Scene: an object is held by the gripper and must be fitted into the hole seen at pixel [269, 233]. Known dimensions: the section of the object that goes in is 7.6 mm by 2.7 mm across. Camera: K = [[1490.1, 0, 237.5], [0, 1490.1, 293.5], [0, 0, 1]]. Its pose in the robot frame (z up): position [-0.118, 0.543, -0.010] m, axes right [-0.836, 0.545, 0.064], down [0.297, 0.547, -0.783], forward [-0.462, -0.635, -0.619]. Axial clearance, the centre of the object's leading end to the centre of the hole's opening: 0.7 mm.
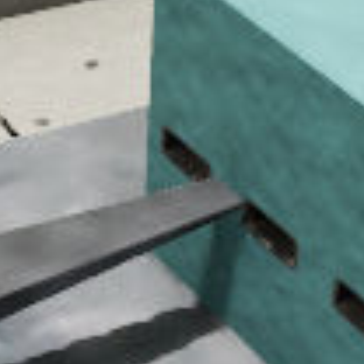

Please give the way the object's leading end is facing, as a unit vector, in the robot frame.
[-1.00, -0.05, 0.00]

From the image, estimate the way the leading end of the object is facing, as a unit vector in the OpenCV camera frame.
[0.81, -0.32, 0.50]

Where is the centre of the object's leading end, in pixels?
(230, 192)

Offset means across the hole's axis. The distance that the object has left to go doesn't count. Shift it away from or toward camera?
Toward

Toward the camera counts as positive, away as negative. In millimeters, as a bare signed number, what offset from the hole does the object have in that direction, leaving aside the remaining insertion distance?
-3.4

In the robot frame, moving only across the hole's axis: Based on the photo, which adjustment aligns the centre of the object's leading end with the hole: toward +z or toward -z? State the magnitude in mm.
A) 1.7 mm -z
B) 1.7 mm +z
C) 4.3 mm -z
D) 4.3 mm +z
A

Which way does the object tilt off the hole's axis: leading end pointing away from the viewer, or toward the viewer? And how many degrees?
Away, 1°

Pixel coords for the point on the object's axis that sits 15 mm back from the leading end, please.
(107, 235)

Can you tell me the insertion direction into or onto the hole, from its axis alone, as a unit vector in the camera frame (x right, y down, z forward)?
[0.81, -0.32, 0.49]

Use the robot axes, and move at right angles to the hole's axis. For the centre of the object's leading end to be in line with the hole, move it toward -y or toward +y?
+y

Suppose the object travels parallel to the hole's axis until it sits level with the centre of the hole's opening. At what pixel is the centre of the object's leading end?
(235, 190)

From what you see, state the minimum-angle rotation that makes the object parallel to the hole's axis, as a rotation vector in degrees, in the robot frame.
[0, 0, 0]
